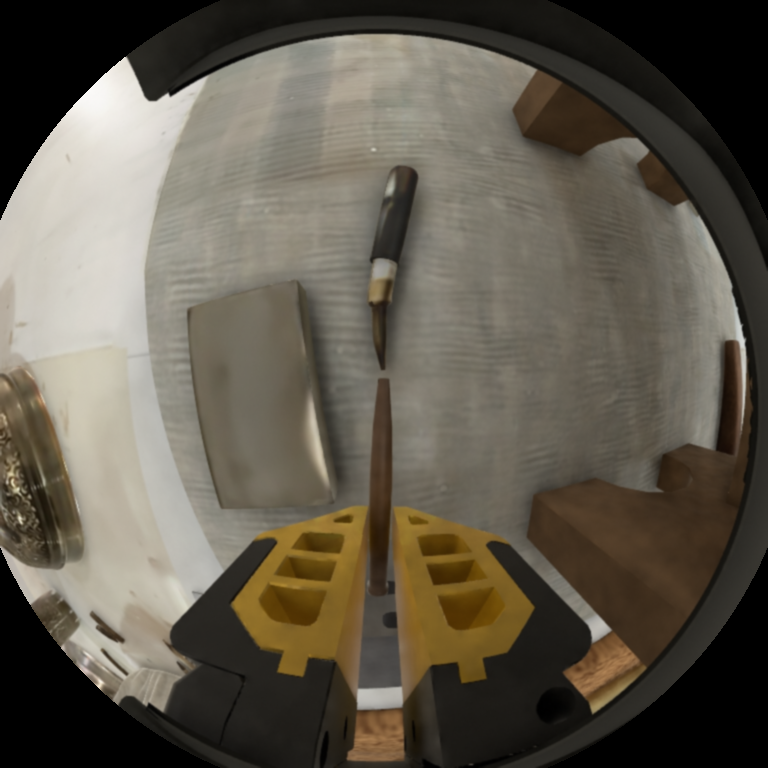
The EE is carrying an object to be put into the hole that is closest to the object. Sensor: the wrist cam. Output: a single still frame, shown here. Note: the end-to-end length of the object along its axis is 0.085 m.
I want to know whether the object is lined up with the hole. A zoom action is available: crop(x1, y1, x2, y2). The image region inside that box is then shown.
crop(280, 490, 440, 650)
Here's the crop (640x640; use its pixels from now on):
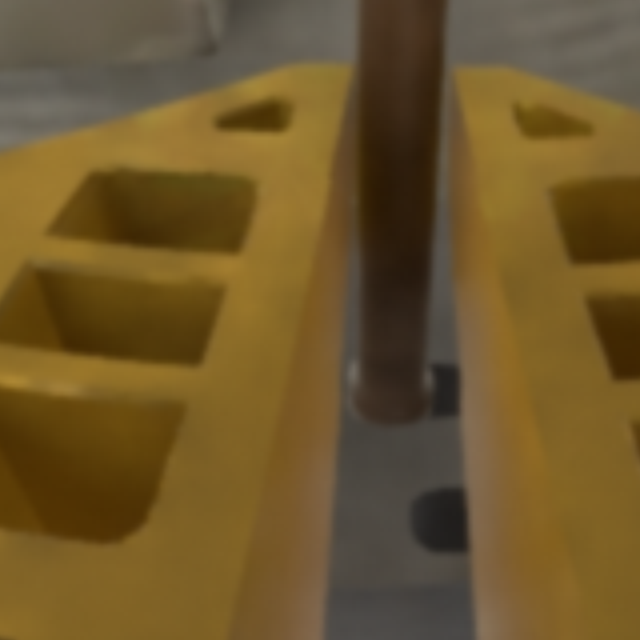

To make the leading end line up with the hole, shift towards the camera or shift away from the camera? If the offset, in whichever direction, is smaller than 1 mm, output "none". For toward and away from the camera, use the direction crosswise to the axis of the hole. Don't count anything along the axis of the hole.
none

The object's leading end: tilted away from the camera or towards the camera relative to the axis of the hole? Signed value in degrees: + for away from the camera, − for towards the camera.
10

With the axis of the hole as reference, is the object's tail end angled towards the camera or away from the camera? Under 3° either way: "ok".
towards

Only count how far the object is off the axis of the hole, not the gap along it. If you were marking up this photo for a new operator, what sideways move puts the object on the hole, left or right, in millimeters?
Right, 7.3 mm

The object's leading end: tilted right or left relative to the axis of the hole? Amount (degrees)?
1° left
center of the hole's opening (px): (457, 519)
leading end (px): (390, 399)
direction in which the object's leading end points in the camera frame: [-0.03, 0.97, 0.24]
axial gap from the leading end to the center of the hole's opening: 20.4 mm
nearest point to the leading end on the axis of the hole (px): (465, 399)
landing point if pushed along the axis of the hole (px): (388, 519)
